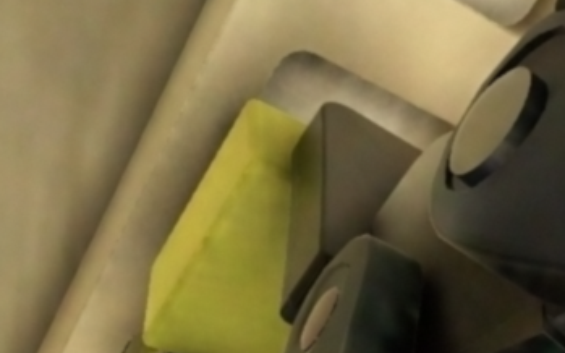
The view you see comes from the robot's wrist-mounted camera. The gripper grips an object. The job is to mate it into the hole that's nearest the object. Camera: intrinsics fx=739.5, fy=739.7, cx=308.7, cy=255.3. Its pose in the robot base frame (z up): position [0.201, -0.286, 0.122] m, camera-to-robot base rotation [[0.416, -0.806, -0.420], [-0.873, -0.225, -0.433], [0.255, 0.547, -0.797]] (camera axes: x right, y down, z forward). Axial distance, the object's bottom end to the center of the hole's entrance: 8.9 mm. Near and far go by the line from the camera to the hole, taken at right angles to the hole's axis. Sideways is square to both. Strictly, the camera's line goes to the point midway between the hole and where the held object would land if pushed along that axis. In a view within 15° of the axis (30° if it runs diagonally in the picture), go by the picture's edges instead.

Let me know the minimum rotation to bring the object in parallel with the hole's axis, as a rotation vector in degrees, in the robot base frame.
[8, 6, 0]
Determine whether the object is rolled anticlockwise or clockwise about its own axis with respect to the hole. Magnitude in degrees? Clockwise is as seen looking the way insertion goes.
0 deg
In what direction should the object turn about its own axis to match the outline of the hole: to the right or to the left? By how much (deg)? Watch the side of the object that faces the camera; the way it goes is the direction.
0 deg
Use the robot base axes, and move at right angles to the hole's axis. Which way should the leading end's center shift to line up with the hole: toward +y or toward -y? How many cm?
0.8 cm -y
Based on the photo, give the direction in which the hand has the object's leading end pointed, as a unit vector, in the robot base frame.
[0.11, -0.13, -0.99]
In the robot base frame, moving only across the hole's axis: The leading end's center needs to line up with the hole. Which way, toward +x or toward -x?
+x
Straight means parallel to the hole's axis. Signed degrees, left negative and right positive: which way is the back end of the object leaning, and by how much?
-10°
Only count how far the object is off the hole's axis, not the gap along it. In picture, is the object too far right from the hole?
No
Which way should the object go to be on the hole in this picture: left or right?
right
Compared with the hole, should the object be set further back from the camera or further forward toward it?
Further back
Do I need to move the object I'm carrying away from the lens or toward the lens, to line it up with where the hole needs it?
I need to move it away from the lens.
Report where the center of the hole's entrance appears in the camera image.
(332, 193)
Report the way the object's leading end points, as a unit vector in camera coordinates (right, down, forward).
[-0.09, -0.60, 0.80]
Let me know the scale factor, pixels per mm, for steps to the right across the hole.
6.5
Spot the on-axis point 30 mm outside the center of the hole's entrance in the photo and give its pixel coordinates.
(401, 311)
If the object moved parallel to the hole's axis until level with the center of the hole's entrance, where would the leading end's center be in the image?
(279, 198)
